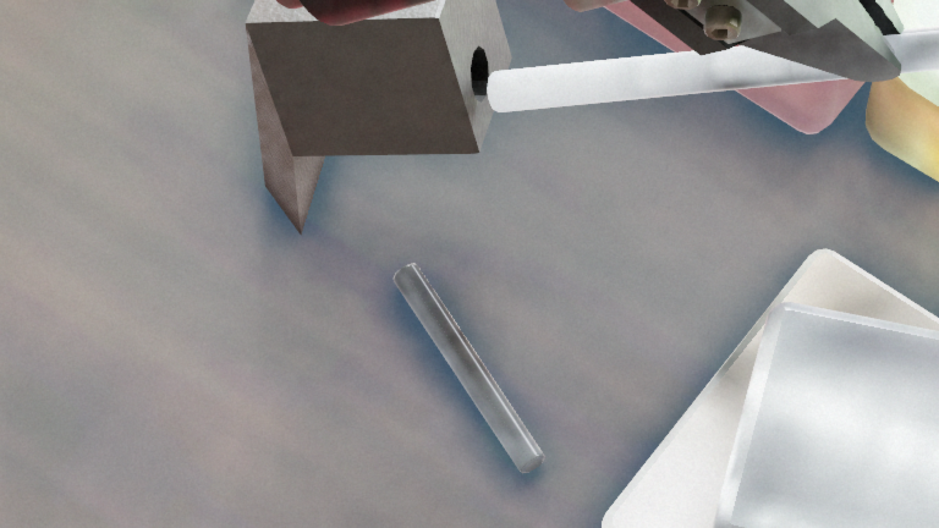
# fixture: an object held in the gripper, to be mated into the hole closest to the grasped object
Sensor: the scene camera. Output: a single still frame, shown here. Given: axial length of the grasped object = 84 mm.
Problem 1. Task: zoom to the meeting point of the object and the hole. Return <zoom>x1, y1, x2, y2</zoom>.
<zoom>380, 0, 700, 320</zoom>
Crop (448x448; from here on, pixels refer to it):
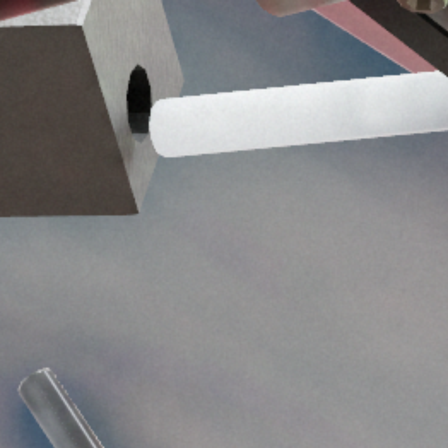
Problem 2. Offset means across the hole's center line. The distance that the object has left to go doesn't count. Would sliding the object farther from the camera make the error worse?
No
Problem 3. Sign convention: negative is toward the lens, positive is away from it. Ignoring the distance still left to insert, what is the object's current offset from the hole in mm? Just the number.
-5
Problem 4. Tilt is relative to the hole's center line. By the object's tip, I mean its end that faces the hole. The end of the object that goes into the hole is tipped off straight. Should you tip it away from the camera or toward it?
toward
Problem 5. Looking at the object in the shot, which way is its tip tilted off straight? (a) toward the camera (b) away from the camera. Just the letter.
b
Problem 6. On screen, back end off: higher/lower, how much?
Higher, 4°
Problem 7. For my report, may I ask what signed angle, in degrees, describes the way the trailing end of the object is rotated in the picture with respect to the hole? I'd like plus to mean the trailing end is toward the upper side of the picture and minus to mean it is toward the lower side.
+4°
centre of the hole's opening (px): (139, 103)
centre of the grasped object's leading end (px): (157, 129)
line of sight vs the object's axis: 69°
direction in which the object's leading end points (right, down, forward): [-0.93, 0.07, 0.36]
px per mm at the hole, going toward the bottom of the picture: 8.8
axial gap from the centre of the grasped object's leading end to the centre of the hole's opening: 4 mm
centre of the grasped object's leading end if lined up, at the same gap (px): (170, 103)
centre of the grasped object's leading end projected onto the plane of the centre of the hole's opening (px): (126, 129)
